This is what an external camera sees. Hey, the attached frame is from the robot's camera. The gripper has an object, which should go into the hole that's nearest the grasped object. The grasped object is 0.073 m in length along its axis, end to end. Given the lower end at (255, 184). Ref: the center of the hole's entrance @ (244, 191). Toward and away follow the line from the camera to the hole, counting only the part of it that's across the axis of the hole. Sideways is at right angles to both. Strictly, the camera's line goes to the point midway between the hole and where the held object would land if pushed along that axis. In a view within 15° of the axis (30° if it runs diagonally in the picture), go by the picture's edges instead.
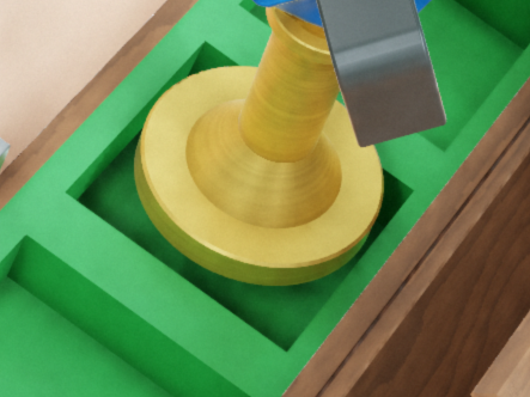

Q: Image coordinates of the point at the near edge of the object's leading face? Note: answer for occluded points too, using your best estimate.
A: (207, 271)
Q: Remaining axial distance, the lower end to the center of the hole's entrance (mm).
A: 2.0 mm
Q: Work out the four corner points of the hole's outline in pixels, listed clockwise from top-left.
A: (204, 39), (415, 190), (287, 354), (63, 192)
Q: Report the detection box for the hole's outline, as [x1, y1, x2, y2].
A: [63, 39, 415, 354]
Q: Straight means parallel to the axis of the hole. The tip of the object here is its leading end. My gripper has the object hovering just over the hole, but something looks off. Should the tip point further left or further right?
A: Further left.
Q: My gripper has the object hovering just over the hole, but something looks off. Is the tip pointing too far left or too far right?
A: Too far right.
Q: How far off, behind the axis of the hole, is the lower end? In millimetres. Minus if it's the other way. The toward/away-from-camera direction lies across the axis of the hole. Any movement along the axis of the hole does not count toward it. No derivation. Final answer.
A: +0.7
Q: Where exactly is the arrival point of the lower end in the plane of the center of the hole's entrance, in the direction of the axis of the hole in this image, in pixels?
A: (251, 191)
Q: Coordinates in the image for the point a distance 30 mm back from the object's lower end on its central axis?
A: (302, 70)
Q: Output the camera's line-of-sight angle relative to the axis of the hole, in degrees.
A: 40°
